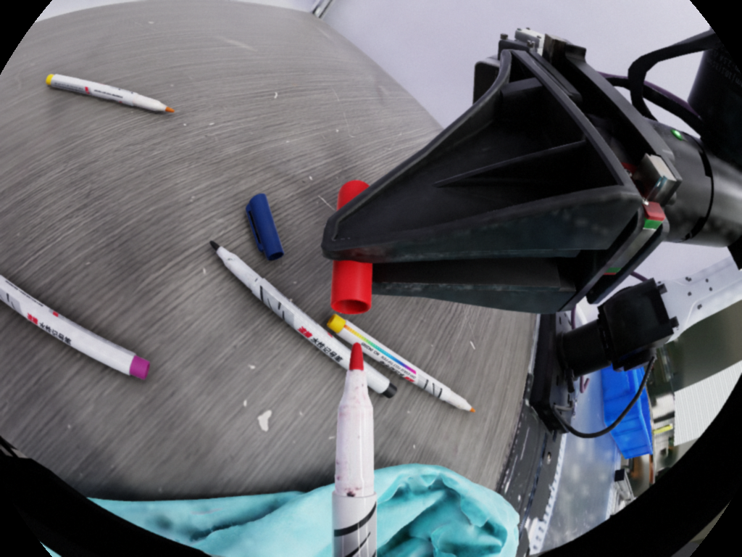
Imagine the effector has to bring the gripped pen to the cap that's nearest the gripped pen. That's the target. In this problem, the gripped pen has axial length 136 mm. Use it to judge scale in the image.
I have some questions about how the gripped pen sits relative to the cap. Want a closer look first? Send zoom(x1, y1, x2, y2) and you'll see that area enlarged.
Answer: zoom(280, 250, 480, 450)
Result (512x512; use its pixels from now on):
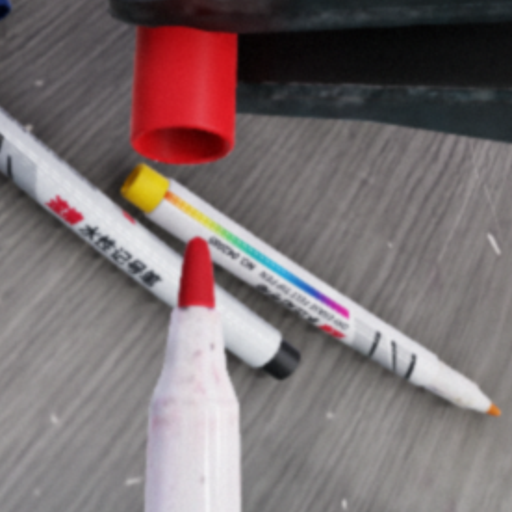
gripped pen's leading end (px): (197, 237)
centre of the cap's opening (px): (181, 146)
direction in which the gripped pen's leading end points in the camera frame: [0.01, -0.88, 0.48]
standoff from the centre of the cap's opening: 10 mm
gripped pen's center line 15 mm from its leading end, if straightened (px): (194, 395)
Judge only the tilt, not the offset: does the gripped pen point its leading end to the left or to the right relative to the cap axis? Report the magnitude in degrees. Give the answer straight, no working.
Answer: 0°
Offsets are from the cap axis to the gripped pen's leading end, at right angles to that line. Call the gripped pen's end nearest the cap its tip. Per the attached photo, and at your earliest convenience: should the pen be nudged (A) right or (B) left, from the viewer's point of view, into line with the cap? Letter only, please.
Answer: B
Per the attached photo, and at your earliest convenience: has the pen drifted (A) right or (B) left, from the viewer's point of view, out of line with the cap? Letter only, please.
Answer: A
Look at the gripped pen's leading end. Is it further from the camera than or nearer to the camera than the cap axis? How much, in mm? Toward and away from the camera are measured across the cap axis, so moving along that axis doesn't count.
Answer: 2 mm nearer
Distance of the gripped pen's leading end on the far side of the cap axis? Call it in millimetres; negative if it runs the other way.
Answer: -2
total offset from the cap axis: 3 mm
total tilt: 0°
